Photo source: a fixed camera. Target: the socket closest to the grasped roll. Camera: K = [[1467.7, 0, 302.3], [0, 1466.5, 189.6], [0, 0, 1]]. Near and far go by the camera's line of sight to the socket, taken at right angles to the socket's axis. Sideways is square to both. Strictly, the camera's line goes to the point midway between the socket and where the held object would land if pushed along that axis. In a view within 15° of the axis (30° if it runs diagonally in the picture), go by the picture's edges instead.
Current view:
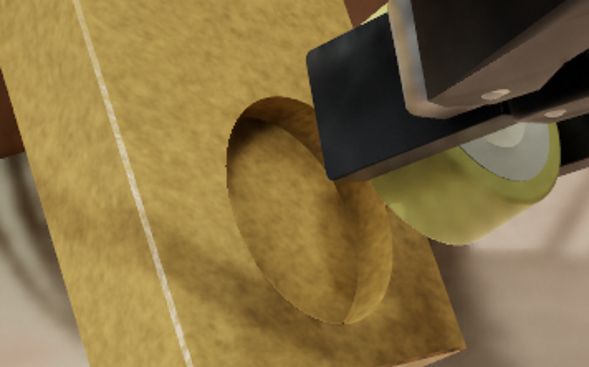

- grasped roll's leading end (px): (415, 135)
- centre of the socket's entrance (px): (312, 207)
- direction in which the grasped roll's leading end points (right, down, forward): [-0.61, 0.45, 0.65]
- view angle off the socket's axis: 48°
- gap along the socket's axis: 26.7 mm
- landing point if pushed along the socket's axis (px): (312, 194)
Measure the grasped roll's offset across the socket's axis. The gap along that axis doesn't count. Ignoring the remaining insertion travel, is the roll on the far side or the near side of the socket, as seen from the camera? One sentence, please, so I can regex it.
It is on the far side.
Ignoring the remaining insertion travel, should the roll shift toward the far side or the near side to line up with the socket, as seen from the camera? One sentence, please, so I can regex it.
It should shift toward the near side.
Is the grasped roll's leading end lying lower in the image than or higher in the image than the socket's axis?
higher
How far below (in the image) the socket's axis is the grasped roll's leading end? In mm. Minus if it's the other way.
-2.2
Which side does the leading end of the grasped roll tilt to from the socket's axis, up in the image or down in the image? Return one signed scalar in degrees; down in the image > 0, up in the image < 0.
5
